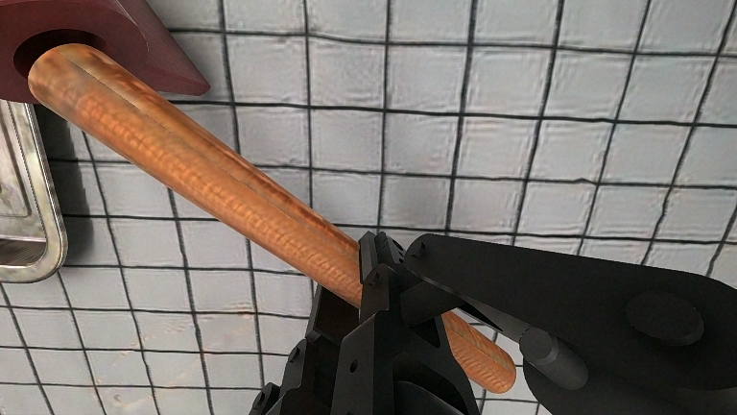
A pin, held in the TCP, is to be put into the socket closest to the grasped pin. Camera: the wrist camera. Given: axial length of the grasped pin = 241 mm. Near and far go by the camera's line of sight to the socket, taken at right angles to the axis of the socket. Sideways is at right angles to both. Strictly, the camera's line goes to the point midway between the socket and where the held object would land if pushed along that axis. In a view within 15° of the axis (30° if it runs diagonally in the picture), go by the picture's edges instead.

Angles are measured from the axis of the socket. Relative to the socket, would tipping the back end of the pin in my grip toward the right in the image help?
No

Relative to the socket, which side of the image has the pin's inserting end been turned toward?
Left

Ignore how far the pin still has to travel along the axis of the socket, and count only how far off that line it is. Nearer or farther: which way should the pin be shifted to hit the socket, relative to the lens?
Farther

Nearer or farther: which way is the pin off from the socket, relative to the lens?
Nearer

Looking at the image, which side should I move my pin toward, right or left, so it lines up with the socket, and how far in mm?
Right, 3 mm
